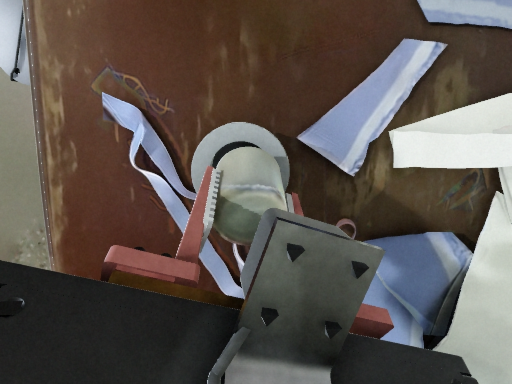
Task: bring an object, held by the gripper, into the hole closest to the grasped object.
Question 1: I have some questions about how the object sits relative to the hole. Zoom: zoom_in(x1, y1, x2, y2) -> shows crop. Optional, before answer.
zoom_in(180, 90, 340, 250)
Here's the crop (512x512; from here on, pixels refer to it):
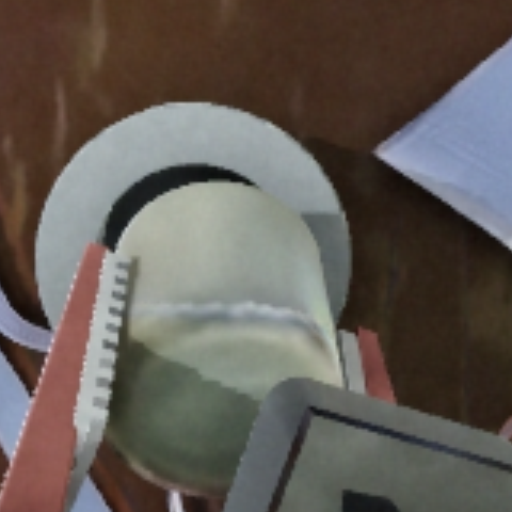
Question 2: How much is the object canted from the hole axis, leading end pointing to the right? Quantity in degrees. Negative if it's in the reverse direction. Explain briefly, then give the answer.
Leading end at (217, 271)
30 mm back along its center line: (219, 367)
If it were straight, that would be at (224, 304)
The difference has a component of 5.4 px to the left
At about 6.33 px/mm, that's 5.4 / 6.33 = 0.9 mm
Its tail end leans asin(0.9 / 30) = 2° that way, so its leading end points to the right
=> 2
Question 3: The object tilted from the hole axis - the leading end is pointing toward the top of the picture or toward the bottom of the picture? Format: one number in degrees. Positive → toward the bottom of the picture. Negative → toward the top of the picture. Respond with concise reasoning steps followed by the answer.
Leading end at (217, 271)
30 mm back along its center line: (219, 367)
If it were straight, that would be at (224, 304)
The difference has a component of 65.8 px toward the bottom of the picture
At about 6.15 px/mm, that's 65.8 / 6.15 = 10.7 mm
Its tail end leans asin(10.7 / 30) = 21° that way, so its leading end points toward the top of the picture
=> -21
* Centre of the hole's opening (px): (195, 265)
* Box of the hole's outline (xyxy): [93, 163, 295, 362]
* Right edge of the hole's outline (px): (295, 264)
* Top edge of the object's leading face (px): (217, 177)
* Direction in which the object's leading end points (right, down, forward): [-0.03, -0.56, 0.83]
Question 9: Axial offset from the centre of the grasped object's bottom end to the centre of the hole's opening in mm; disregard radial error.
Can't tell exactly when looking along the axis: about 0 to 11 mm. A side view would help.
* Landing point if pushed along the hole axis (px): (216, 264)
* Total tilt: 21°
